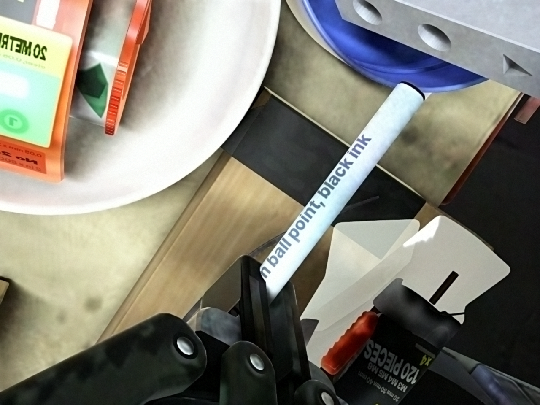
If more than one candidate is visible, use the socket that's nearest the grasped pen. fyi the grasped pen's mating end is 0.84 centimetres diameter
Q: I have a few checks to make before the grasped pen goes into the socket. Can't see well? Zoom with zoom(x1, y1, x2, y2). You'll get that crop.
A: zoom(290, 0, 500, 210)
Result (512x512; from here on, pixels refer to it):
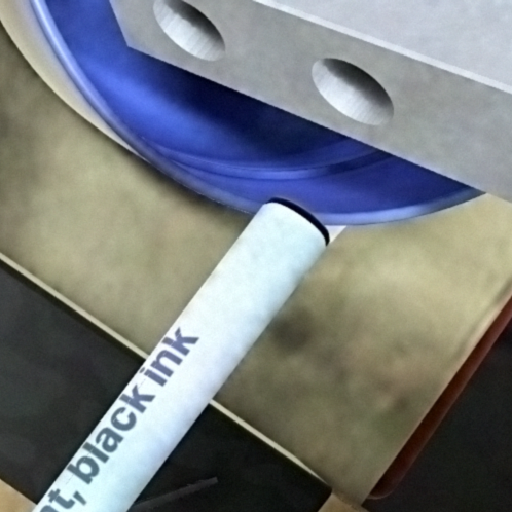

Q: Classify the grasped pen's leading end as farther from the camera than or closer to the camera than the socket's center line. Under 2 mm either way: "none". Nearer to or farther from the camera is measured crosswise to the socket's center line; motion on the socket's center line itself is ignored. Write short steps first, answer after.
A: Leading end at [301, 217], socket at [352, 92]
Gap along the axis ≈ 15.3 mm
Pushed straight in, it lands at [382, 111]
Its miss has a component of 1.9 px closer to the camera
Scale that way ≈ 4.42 px/mm
Offset = 1.9 / 4.42 = 0.4 mm
=> none

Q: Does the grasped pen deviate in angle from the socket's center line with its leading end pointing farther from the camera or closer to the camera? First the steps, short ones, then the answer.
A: If it were straight, the grasped pen would be seen about 68° from end-on
It's seen about 75° from end-on
Its rear end leans 75 - 68 = 7° farther from the camera, so its leading end points closer to the camera
=> Closer

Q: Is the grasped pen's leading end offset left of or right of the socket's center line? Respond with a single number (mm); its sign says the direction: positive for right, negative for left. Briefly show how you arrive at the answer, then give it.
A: Leading end at [301, 217], socket at [352, 92]
Gap along the axis ≈ 15.3 mm
Pushed straight in, it lands at [382, 111]
Its miss has a component of 35.3 px right
Scale that way ≈ 8.94 px/mm
Offset = 35.3 / 8.94 = 3.9 mm
=> 3.9
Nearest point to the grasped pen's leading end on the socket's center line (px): [271, 197]
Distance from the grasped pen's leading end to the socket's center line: 4.0 mm
